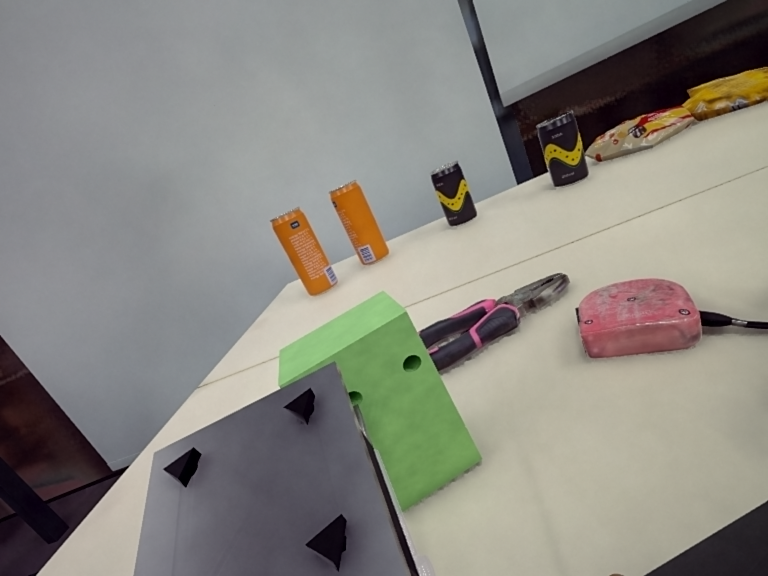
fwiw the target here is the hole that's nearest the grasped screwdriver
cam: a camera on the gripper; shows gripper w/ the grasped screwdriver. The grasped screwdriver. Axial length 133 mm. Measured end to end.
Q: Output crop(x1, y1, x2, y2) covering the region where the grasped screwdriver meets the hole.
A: crop(300, 350, 400, 450)
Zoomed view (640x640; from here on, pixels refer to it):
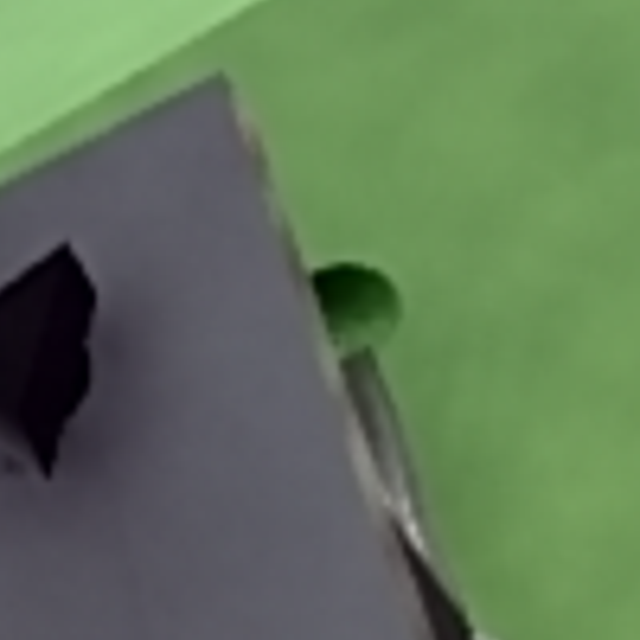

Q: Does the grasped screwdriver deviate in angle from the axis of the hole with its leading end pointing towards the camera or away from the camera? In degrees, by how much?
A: Towards, 22°

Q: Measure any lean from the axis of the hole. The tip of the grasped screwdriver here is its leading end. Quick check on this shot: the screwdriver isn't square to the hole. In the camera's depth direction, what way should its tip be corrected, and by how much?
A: Away from the camera, 22°

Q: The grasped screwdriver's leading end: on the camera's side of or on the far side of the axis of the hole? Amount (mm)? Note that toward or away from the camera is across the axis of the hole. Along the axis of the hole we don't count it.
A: 0.0 mm

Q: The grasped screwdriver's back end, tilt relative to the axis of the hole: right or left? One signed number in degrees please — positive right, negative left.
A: 0

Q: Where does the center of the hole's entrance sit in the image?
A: (337, 320)

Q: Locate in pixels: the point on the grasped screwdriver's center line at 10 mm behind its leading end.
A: (392, 482)

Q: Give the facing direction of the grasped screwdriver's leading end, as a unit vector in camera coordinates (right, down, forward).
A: [-0.34, -0.53, 0.78]

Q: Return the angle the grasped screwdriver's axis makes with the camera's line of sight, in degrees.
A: 53°

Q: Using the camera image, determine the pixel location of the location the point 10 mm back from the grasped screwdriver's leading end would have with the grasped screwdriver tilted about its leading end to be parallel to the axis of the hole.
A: (377, 439)

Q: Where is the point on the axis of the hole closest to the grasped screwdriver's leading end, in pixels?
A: (350, 356)

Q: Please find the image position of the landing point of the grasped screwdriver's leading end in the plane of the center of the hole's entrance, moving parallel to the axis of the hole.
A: (336, 321)
